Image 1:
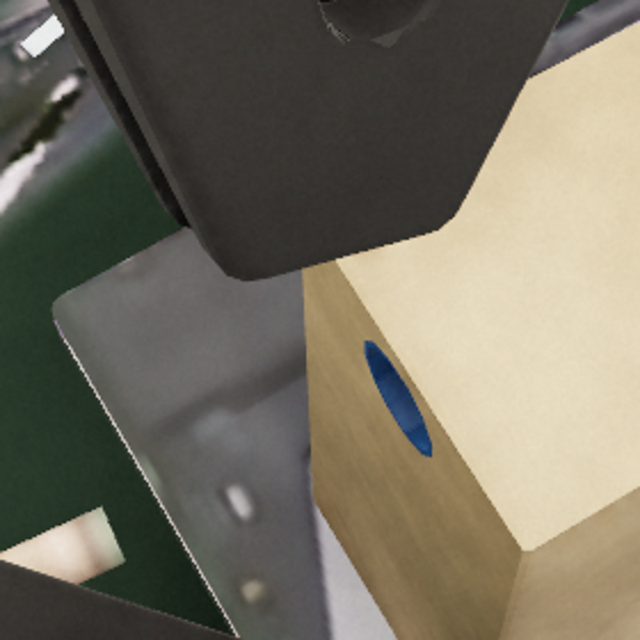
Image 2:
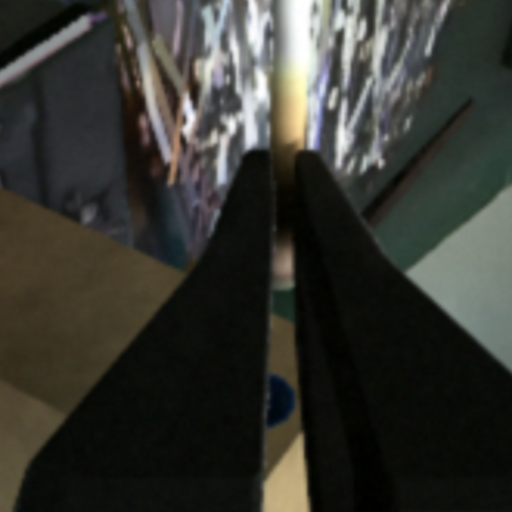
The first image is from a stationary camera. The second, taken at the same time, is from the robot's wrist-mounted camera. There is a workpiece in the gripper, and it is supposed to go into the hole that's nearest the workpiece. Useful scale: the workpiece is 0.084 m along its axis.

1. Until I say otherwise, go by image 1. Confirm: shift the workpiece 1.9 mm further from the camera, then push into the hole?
Not yet. Swing the workpiece's rear end 4° toward the bottom of the picture and 4° nearer to the camera, pivoting on its leading end. Then make that move, and push it straight in.
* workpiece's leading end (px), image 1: (113,534)
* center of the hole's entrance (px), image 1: (397,398)
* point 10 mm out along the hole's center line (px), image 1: (294,456)
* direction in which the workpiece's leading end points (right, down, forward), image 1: [0.90, -0.39, 0.18]
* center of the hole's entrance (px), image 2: (259,399)
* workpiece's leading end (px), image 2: (280,279)
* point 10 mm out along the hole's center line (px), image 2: (260,354)
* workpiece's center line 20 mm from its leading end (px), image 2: (285,160)
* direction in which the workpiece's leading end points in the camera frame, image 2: [-0.02, 0.86, 0.52]
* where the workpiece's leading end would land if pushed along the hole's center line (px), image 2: (276,401)
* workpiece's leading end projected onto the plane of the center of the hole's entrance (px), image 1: (392,378)
